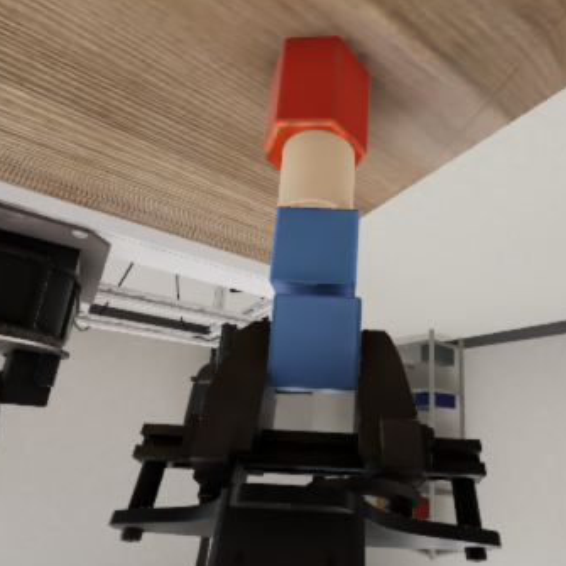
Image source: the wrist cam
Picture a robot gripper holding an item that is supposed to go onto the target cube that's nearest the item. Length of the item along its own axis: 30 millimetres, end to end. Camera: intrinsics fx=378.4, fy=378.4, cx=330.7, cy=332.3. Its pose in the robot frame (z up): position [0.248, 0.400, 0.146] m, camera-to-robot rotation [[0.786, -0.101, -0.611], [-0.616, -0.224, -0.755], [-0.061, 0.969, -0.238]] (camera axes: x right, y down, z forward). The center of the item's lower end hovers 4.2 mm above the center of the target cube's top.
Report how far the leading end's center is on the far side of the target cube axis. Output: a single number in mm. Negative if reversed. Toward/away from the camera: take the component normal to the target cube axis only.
-2.4
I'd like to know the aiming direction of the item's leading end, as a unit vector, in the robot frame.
[0.01, 0.04, -1.00]
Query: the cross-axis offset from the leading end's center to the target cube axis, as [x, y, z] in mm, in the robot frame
[-2.9, -0.6, 0.0]
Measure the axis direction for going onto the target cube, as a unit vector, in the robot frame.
[0.00, 0.00, -1.00]
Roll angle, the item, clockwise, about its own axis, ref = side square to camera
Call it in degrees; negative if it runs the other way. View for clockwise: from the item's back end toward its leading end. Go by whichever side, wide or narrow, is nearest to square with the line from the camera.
-2
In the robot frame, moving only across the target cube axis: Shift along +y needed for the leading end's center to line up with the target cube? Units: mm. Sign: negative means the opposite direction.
-0.6
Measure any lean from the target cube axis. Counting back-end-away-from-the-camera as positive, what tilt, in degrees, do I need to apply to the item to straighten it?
-2 degrees
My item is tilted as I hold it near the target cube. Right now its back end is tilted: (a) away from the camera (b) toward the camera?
a
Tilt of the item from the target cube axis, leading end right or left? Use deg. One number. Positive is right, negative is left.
-1
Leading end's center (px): [319, 306]
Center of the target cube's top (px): [314, 297]
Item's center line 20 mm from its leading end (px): [315, 361]
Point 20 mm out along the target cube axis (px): [310, 350]
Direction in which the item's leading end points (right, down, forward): [0.05, -0.98, 0.20]
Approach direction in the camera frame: [0.06, -0.97, 0.24]
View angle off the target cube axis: 71°
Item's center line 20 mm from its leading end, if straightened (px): [315, 360]
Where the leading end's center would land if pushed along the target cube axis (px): [319, 295]
